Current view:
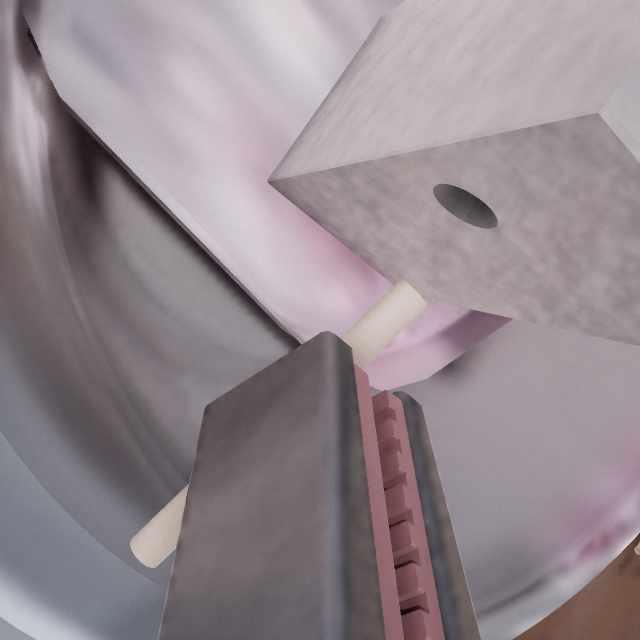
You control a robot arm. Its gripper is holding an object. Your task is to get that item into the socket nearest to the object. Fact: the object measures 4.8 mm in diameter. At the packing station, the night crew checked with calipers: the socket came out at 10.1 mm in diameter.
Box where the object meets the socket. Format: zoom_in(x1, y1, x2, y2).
zoom_in(280, 50, 640, 410)
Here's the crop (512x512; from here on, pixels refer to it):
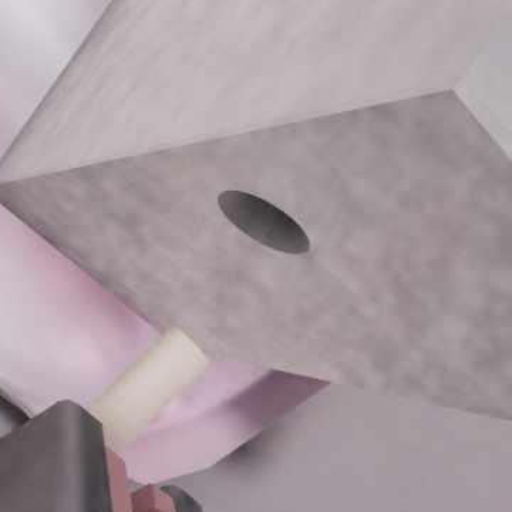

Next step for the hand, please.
Tilt the object's back end 13° to the right and 5° nearer to the camera, pivoting on its leading end. Shift the object 5.4 mm further from the camera. Then guide it straight in.
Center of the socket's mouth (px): (262,223)
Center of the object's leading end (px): (191,345)
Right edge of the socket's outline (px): (307,250)
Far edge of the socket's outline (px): (252,238)
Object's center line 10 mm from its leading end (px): (110,422)
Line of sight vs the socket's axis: 69°
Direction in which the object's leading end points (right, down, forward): [0.72, -0.69, -0.02]
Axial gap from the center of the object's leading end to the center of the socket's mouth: 15.2 mm
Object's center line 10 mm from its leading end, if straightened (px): (130,438)
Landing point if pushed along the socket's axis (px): (280,207)
